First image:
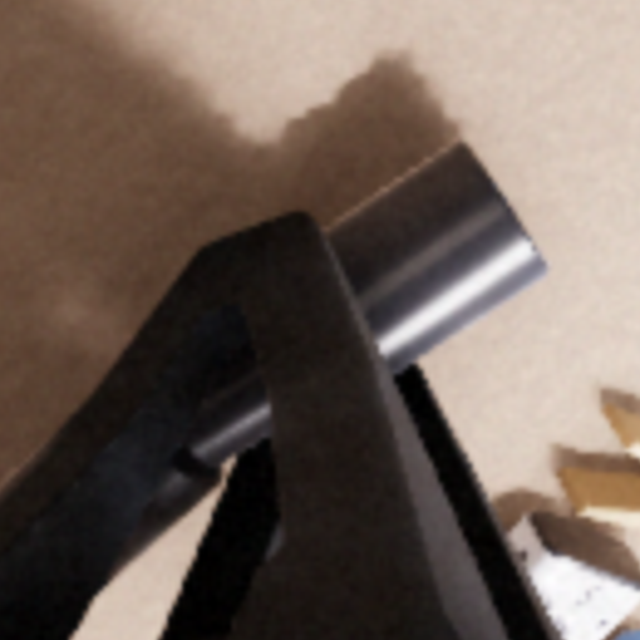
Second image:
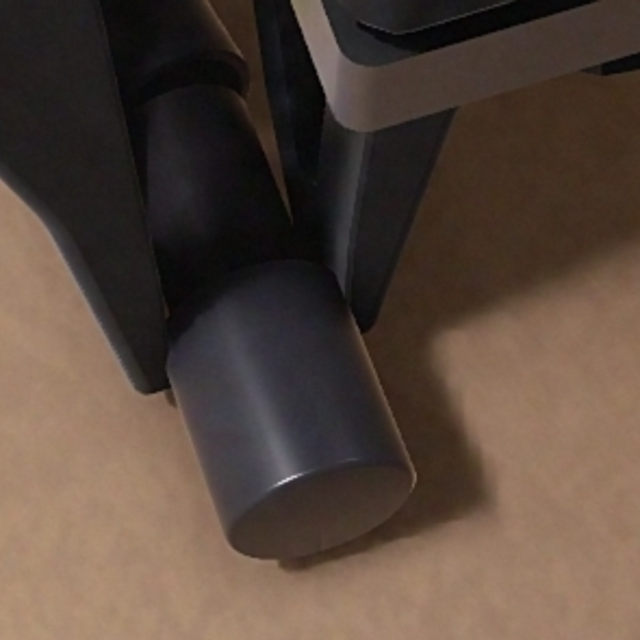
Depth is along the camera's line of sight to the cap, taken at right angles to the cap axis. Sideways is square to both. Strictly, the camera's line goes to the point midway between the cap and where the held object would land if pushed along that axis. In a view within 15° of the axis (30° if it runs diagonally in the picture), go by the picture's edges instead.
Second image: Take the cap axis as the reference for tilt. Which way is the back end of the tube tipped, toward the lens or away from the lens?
Toward the lens

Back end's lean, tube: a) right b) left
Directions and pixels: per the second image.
b
